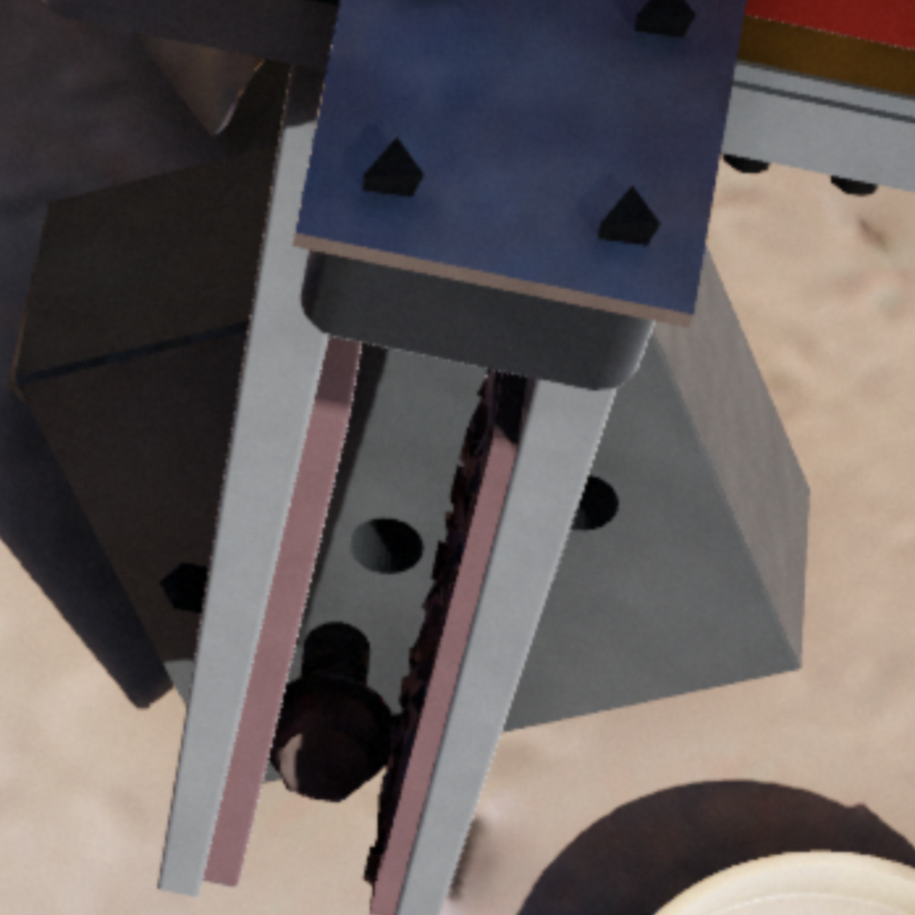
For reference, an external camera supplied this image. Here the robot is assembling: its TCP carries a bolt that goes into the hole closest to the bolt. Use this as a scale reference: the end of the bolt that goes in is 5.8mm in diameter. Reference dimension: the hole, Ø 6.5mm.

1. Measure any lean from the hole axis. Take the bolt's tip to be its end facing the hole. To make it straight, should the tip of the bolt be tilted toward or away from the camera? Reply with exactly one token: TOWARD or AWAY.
TOWARD
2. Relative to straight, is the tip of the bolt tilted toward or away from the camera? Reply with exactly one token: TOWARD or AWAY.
AWAY
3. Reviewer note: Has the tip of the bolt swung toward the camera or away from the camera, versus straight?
The tip has swung 10° away from the camera.
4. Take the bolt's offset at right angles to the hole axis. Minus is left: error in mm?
-3.1 mm
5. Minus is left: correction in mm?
3.1 mm
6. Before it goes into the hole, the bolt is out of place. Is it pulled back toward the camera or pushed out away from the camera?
Pushed out
